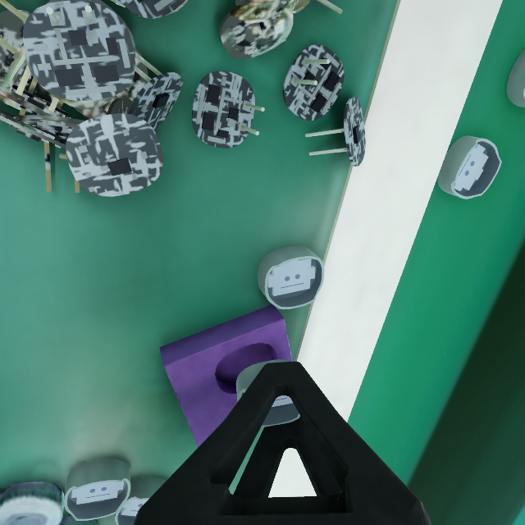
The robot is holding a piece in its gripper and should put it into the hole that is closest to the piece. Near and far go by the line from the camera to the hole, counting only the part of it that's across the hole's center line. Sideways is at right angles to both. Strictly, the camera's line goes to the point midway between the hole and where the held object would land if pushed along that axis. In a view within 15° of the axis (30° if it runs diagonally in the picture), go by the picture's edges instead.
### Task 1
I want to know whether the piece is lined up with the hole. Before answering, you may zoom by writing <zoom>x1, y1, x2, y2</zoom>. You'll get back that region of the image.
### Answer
<zoom>190, 310, 320, 440</zoom>
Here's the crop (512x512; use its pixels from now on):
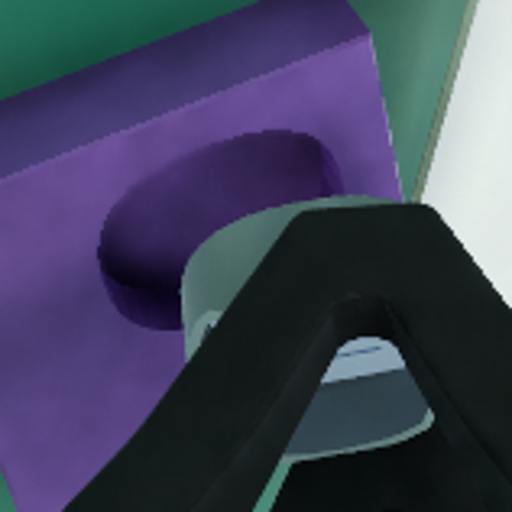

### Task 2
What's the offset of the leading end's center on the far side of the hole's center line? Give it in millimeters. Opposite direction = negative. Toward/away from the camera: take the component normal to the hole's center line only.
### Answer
-1.4

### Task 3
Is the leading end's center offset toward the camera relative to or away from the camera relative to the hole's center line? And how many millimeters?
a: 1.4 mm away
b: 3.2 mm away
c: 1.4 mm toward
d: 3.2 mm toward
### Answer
c

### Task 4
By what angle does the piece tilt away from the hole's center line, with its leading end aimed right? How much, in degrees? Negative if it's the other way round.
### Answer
+14

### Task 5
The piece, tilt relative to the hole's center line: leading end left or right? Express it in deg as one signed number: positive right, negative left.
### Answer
+14
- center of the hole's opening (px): (225, 232)
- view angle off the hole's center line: 44°
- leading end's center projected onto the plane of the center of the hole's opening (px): (267, 198)
